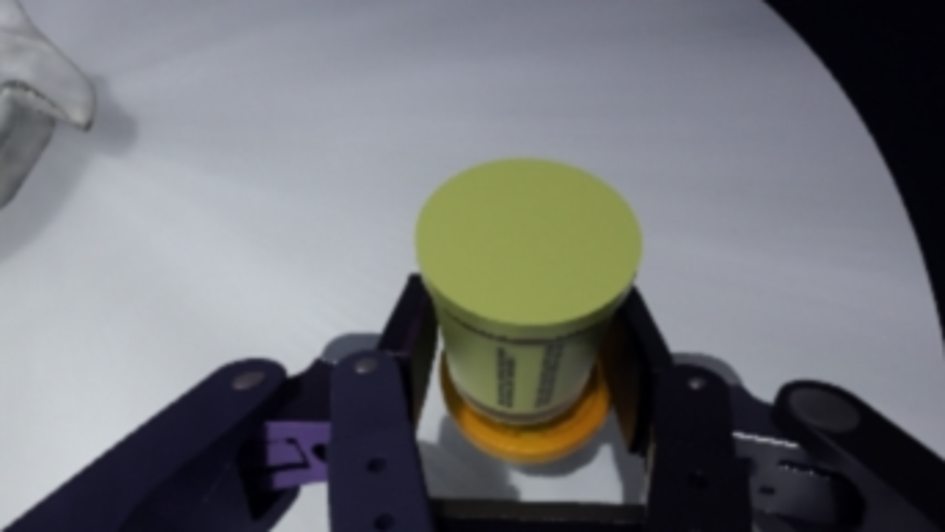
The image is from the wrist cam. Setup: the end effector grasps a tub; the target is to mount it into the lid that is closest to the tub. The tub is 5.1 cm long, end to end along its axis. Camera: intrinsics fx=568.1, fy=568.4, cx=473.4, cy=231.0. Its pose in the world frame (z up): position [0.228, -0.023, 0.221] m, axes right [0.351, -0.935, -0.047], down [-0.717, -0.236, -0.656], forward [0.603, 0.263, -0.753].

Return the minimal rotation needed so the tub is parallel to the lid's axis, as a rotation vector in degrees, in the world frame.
[0, -2, 0]
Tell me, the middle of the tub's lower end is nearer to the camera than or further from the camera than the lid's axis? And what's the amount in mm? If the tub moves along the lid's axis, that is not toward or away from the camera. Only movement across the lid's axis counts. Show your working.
Lower end at [518, 359], lid at [527, 364]
Gap along the axis ≈ 8.2 mm
Pushed straight in, it lands at [517, 374]
Its miss has a component of 10.4 px nearer to the camera
Scale that way ≈ 3.22 px/mm
Offset = 10.4 / 3.22 = 3.2 mm
Answer: Nearer, 3.2 mm
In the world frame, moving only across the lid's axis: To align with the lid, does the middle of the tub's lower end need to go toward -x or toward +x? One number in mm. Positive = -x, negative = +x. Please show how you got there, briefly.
Move to the right ≈ 2.5 mm, along [0.27, -0.96, 0.00]
Move further from the camera ≈ 3.2 mm, along [0.96, 0.27, 0.00]
x: 2.5 × 0.27 + 3.2 × 0.96 = 3.7 mm
Answer: -3.7
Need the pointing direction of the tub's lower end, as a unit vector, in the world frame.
[-0.04, 0.01, -1.00]
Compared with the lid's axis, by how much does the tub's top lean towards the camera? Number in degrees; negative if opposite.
-2
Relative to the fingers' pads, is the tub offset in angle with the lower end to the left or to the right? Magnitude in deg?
Right, 1°
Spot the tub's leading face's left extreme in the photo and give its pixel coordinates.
[449, 355]
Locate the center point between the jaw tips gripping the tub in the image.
[519, 310]
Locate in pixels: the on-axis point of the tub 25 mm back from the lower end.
[521, 305]
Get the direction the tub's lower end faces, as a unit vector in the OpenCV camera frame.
[0.03, 0.68, 0.73]
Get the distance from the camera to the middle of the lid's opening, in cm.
16.7 cm
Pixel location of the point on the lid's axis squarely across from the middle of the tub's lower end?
[527, 349]
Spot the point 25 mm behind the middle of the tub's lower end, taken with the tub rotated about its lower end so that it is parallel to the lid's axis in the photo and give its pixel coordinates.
[519, 308]
